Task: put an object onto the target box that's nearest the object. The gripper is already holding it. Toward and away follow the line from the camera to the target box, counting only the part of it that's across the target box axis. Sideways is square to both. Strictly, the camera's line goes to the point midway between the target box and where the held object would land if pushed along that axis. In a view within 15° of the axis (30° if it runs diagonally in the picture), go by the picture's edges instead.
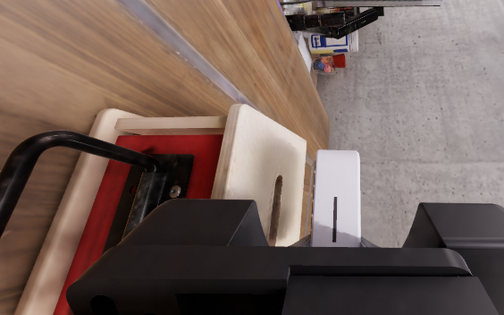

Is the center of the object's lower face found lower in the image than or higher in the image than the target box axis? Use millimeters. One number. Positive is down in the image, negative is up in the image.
-3.5

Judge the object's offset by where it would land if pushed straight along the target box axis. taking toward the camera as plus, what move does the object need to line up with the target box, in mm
-22.2 mm

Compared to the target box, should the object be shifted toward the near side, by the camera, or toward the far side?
Toward the far side, 22.2 mm.

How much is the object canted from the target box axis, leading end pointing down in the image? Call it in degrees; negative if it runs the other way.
1

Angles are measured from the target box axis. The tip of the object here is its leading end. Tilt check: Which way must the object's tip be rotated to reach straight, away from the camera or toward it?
The tip must be rotated 10° away from the camera.

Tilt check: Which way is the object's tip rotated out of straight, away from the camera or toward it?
The tip is rotated 10° toward the camera.

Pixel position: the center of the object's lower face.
[316, 208]

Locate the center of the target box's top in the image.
[276, 212]

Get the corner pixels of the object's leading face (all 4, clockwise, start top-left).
[314, 147], [322, 162], [318, 249], [304, 307]

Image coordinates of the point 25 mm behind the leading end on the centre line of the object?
[349, 209]

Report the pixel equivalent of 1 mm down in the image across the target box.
1.3

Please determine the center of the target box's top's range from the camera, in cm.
22.1 cm

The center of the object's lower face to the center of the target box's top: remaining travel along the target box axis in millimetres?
41.0 mm

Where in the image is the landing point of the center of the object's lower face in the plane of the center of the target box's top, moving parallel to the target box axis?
[265, 206]
